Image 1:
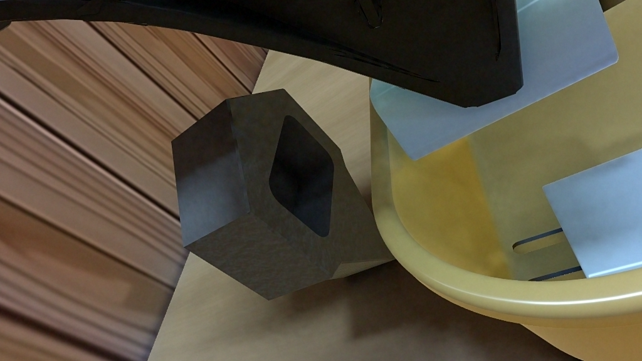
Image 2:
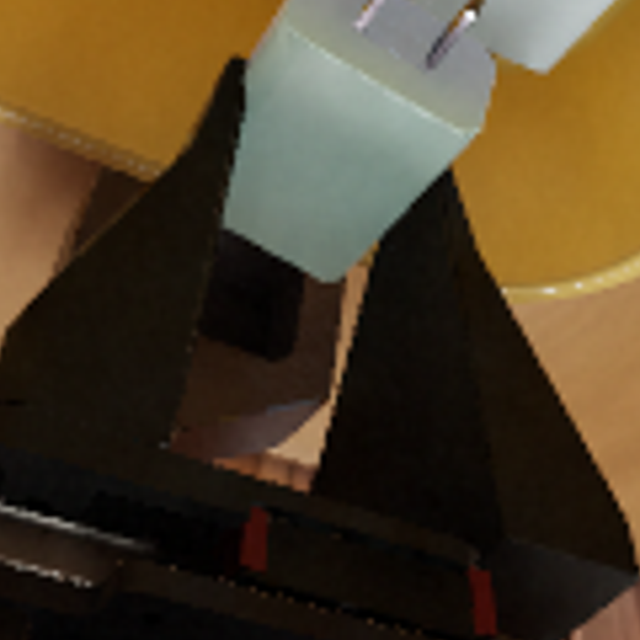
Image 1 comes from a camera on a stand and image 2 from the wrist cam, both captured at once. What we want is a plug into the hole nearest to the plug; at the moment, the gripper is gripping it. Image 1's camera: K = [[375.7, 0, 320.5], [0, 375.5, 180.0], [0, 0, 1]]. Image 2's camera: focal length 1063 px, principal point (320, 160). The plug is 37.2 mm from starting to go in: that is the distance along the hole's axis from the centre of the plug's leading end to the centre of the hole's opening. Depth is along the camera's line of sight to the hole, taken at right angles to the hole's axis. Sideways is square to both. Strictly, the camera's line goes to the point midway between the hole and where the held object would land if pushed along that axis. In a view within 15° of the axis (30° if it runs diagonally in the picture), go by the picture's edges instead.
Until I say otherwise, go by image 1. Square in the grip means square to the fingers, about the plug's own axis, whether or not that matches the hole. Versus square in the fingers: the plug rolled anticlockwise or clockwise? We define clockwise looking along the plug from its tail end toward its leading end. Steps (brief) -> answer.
Across its leading end, its midline runs from (372, 73) to (414, 135)
Square in the fingers, that would run from (372, 76) to (414, 131)
So it's rolled about 11° clockwise
So: clockwise
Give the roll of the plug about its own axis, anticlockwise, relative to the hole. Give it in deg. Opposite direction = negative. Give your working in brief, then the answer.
Across its leading end, its midline runs from (372, 73) to (414, 135)
Matched to the hole, that would run from (372, 76) to (414, 131)
So it's rolled about 10° clockwise
So: -10
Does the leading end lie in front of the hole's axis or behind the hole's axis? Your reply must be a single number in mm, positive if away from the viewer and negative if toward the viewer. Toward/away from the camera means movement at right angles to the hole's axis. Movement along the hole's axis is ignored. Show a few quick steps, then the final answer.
Image 1: leading end at (394, 105), hole at (306, 172)
Image 2: leading end at (273, 201), hole at (214, 280)
Let g be the gap along the axis, d the offset away from image 1's camera, and s the offset downward in image 1
s ≈ -4.8 mm
In image 1 it looks 31.9 mm out along the axis: 0.87 g + 0.5 d + 0.01 s = 31.9
In image 2 it looks -0.1 mm across the axis (right is positive): -0.98 d + 0.2 s = -0.1
Solving: g = 37.2 mm, d = -0.9 mm
So: -0.9
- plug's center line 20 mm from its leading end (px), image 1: (459, 67)
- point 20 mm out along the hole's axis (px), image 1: (354, 146)
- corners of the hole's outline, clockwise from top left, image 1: (286, 109), (334, 159), (328, 243), (265, 191)
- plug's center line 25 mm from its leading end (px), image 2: (332, 124)
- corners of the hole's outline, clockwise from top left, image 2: (140, 195), (308, 260), (291, 368), (107, 302)
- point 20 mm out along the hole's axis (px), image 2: (250, 232)
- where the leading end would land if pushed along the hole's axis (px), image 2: (202, 294)
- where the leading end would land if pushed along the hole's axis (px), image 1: (298, 160)
